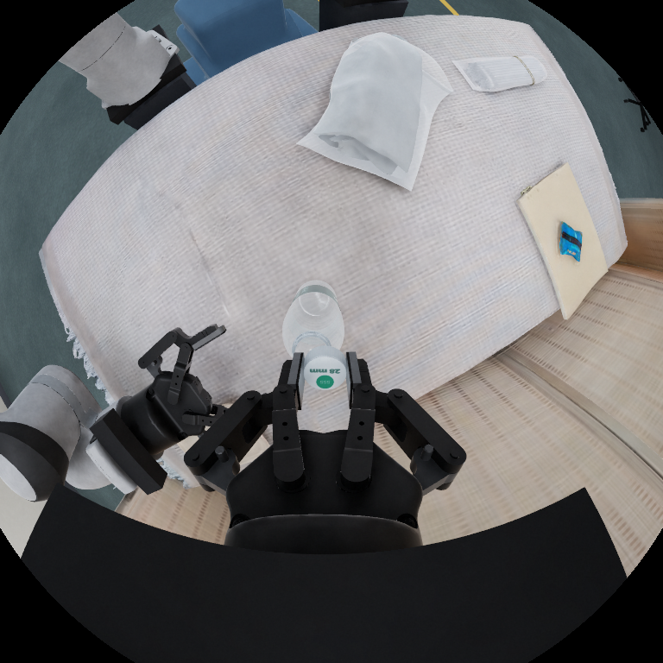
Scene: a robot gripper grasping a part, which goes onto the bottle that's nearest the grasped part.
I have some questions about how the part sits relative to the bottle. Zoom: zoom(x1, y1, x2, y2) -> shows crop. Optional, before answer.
zoom(270, 300, 380, 410)
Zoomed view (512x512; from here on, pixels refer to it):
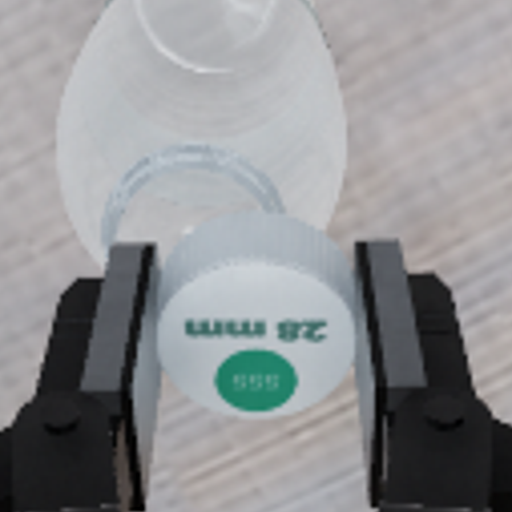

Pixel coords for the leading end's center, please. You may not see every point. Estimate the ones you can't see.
(256, 293)

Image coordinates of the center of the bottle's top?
(191, 272)

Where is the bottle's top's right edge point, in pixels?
(274, 273)

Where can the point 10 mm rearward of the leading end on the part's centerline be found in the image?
(256, 331)

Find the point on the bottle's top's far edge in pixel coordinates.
(191, 346)

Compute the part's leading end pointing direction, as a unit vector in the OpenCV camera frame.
[-0.02, -0.48, 0.88]

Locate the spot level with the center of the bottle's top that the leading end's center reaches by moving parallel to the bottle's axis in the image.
(255, 281)

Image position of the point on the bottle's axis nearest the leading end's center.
(190, 283)

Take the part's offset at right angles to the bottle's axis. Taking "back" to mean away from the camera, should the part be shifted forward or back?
forward

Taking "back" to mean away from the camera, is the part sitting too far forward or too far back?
too far back

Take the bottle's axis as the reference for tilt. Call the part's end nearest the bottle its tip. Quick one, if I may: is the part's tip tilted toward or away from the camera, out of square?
Toward

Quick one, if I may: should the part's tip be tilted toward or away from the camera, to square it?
Away

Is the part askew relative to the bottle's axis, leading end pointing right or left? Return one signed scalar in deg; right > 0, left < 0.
1.2
